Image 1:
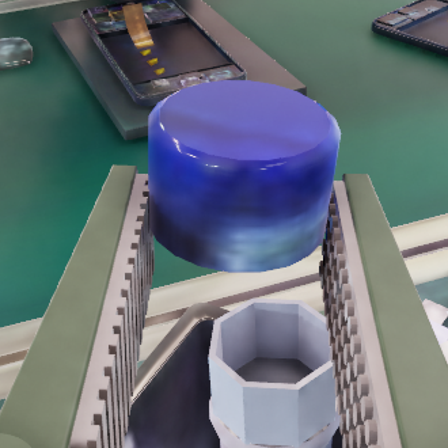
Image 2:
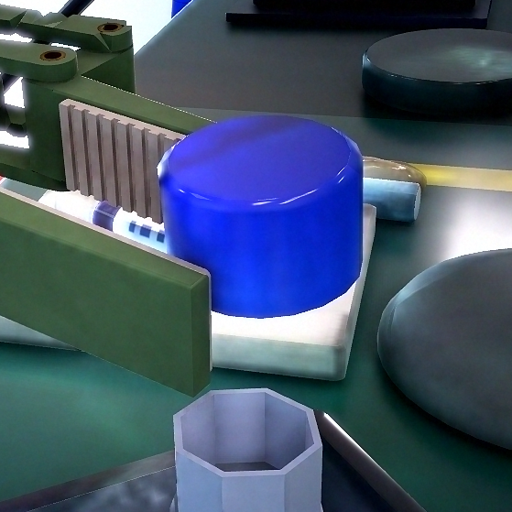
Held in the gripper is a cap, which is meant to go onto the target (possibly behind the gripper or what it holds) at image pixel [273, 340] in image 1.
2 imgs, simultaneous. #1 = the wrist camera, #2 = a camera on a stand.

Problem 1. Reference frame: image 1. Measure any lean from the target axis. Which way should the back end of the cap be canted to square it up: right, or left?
It should be canted left.
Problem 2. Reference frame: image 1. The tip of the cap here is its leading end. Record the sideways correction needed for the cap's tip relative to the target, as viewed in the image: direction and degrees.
Right, 5.9°
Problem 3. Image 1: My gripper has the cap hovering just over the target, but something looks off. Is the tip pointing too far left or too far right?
Too far left.
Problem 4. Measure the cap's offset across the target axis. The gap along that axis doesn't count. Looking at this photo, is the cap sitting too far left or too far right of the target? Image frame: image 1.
It's sitting too far left.
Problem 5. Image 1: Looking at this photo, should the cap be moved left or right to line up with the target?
It should be moved right.
